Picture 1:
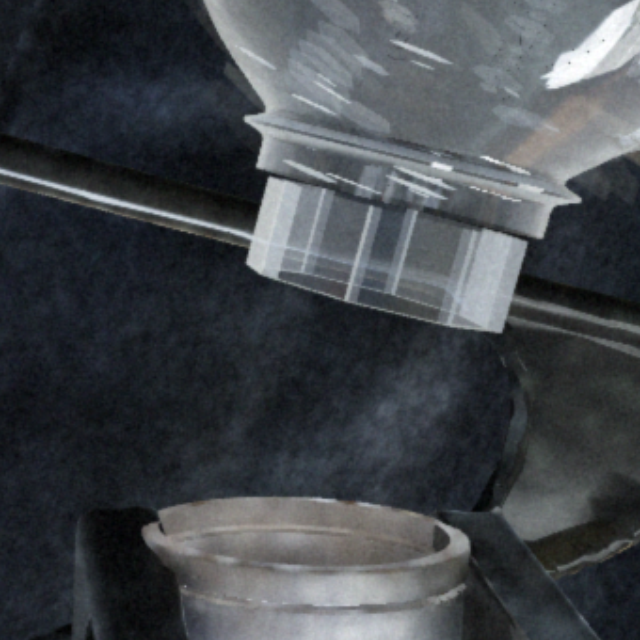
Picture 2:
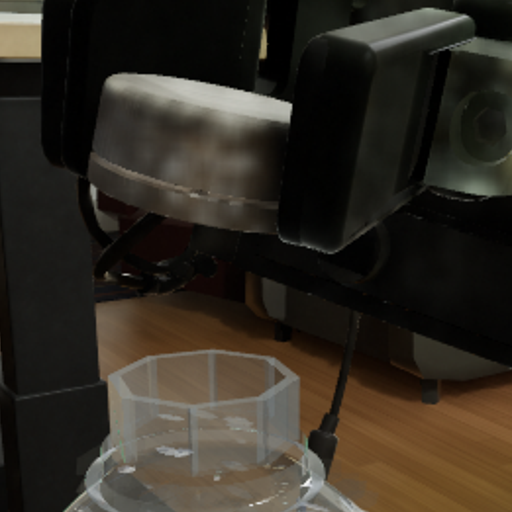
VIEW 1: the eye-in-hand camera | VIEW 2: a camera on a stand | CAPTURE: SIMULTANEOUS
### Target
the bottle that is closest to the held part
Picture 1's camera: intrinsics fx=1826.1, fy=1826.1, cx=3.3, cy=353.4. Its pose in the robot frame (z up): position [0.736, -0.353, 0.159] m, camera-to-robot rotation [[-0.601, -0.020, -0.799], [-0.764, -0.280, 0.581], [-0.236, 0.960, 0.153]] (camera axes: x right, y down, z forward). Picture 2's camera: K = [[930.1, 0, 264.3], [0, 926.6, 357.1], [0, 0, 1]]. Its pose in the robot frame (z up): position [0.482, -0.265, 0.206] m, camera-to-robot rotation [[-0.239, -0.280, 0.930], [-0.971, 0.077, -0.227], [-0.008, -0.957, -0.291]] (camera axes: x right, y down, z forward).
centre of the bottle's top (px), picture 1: x=371, y=297
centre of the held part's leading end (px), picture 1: x=302, y=530
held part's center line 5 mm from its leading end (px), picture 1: x=300, y=585
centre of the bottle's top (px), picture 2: x=203, y=376
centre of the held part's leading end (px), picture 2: x=206, y=198
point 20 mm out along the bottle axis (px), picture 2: x=198, y=210
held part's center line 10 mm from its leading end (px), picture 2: x=222, y=114
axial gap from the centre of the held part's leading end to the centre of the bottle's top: 21 mm
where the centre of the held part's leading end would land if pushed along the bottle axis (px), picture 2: x=211, y=363
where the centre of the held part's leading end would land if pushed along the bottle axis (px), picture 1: x=366, y=300
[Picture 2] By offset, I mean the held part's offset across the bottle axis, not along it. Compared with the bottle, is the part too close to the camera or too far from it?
Too far
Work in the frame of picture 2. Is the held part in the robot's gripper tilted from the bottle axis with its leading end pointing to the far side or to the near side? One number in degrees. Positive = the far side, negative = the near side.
5
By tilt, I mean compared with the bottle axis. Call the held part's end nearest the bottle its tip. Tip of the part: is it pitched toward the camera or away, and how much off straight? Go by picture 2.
Away, 5°
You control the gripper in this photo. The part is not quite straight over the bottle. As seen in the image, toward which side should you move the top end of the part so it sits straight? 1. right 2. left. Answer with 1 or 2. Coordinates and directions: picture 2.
2
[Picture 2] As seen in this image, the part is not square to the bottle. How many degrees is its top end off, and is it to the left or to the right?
12 degrees, to the right
